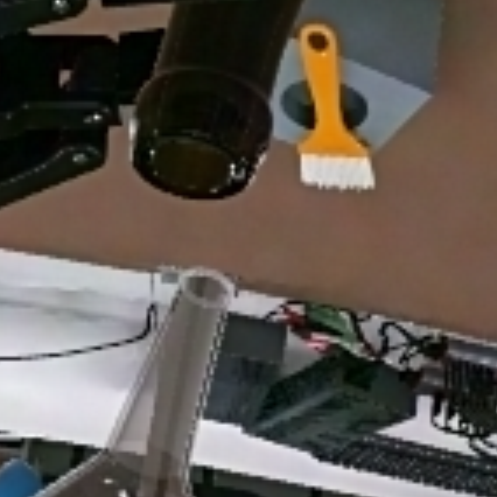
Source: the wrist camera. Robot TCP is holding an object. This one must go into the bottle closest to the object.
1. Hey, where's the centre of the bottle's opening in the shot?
(190, 168)
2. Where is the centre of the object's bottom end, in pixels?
(207, 284)
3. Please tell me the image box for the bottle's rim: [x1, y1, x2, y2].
[147, 142, 234, 192]
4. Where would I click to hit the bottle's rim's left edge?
(147, 159)
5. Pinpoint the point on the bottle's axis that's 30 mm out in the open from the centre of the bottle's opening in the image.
(163, 282)
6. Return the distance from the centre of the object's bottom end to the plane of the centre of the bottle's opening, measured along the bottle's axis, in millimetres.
30.9 mm
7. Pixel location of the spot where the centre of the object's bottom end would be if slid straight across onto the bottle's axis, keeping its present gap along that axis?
(162, 286)
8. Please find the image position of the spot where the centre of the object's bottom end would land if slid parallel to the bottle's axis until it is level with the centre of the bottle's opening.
(233, 165)
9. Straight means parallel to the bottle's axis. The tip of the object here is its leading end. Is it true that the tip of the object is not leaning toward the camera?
Yes
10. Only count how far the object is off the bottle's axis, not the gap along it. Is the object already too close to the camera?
Yes
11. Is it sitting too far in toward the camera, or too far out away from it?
Too far in toward the camera
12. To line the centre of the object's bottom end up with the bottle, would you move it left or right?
Left
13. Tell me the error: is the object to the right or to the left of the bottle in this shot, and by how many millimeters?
To the right, 9.3 millimeters
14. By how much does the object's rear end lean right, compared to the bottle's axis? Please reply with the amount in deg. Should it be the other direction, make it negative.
-7
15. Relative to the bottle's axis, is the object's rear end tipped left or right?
Left
